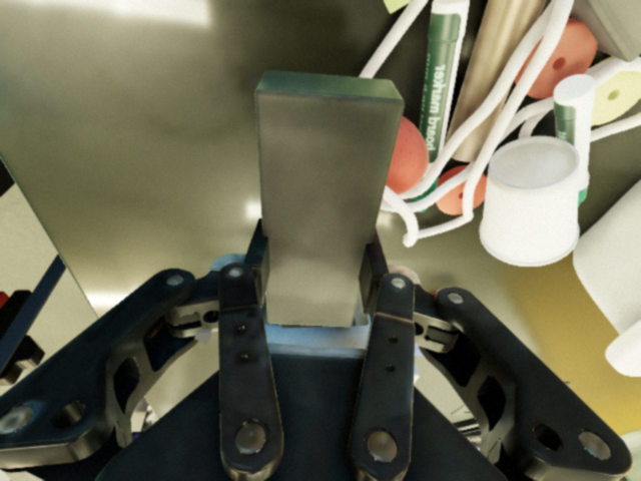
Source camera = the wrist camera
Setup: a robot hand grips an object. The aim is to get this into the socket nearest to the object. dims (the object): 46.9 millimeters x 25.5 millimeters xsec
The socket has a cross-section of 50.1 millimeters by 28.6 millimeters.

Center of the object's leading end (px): [310, 307]
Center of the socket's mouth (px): [323, 305]
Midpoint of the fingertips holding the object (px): [316, 238]
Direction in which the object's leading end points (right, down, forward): [-0.08, 0.76, 0.65]
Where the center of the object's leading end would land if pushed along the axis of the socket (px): [310, 308]
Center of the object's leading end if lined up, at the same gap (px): [323, 303]
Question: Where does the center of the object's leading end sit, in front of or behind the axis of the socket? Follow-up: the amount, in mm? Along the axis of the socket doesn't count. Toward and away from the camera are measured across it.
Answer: In front, 3.7 mm
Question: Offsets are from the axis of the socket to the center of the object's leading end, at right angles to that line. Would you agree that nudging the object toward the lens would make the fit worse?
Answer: Yes
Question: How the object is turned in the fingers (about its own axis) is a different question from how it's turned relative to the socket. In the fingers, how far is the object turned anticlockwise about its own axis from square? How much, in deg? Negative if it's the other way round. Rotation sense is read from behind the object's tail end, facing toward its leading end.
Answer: 1
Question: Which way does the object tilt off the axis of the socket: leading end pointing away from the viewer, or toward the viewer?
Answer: Toward
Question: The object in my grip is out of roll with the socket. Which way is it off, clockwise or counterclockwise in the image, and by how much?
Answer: Clockwise, by 5°.
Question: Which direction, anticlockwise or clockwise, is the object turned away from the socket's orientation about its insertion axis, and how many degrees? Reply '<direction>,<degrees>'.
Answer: clockwise,5
